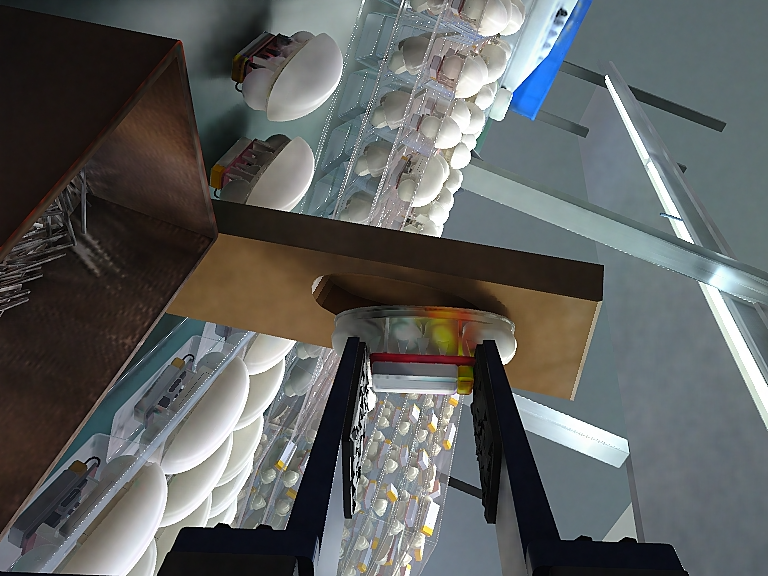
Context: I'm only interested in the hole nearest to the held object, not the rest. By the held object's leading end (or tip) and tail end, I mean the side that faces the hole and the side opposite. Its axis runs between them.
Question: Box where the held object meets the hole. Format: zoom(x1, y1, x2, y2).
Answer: zoom(230, 140, 640, 550)
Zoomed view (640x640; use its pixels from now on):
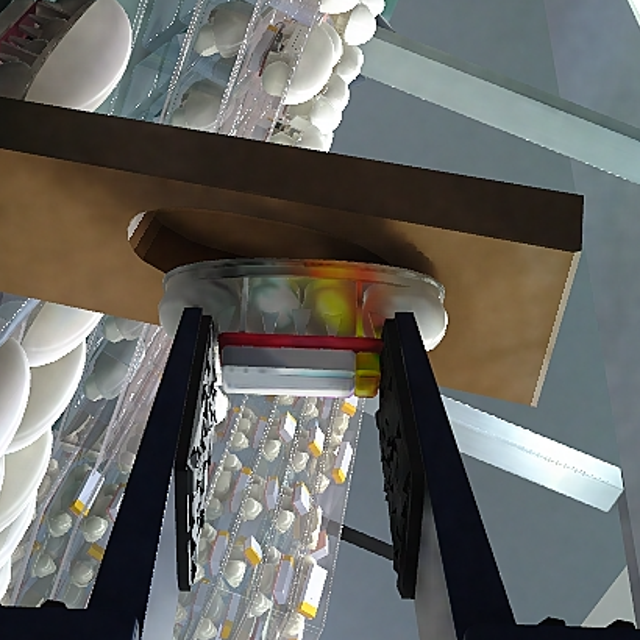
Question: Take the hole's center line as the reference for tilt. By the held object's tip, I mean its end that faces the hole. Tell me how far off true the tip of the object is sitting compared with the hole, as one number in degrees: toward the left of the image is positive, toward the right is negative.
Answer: 15°
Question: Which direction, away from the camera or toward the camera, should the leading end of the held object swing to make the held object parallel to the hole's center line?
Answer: Away
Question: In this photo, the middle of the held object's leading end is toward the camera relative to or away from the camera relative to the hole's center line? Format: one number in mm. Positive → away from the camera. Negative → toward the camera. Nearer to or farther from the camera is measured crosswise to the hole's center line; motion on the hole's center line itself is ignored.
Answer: -5.2
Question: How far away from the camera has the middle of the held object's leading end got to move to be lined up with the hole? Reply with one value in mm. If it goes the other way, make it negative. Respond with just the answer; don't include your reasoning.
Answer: 5.2
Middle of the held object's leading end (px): (302, 288)
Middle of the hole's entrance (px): (258, 260)
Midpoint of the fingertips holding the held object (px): (297, 369)
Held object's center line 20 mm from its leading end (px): (299, 370)
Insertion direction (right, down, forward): [0.28, -0.60, 0.75]
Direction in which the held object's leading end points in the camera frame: [0.07, -0.78, 0.62]
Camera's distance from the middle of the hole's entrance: 22.3 cm
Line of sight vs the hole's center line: 43°
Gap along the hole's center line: 8.9 mm
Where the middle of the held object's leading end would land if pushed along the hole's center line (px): (311, 262)
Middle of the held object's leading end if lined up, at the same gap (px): (247, 286)
